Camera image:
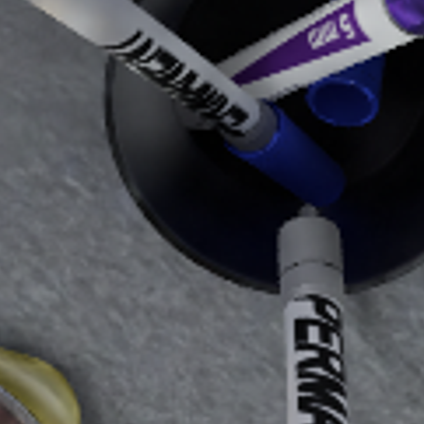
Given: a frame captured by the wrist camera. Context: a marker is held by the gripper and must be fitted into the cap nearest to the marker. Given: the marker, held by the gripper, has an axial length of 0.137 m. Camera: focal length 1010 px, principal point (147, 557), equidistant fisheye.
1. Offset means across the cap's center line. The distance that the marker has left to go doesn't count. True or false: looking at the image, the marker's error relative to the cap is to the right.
False
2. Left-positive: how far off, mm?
3 mm
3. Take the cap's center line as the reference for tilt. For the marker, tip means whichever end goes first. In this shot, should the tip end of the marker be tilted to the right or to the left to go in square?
It should be tilted to the right.
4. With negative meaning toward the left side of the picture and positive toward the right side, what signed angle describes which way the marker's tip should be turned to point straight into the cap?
+12°
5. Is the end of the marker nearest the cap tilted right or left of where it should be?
left
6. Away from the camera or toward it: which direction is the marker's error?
Toward the camera.
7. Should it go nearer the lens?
No
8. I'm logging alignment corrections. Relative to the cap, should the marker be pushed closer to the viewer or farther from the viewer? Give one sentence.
It should be pushed farther from the viewer.
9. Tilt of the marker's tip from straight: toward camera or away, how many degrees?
Away, 4°
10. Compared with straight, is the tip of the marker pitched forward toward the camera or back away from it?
The tip is pitched back away from the camera.
